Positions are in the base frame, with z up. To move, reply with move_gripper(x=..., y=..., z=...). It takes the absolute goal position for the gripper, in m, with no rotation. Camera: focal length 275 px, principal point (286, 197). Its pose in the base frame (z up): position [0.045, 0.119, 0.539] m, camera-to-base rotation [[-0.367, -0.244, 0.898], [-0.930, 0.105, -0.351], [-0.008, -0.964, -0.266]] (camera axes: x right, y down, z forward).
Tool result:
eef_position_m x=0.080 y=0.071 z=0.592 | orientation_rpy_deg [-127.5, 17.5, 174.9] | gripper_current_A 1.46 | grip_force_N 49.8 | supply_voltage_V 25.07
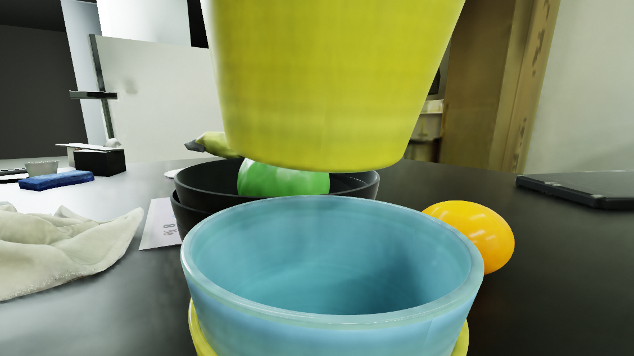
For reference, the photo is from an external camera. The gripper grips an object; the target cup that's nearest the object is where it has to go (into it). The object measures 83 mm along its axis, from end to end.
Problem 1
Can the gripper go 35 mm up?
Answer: move_gripper(x=0.080, y=0.071, z=0.627)
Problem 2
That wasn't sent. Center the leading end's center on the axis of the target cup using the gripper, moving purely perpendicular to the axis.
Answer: move_gripper(x=0.065, y=0.075, z=0.592)
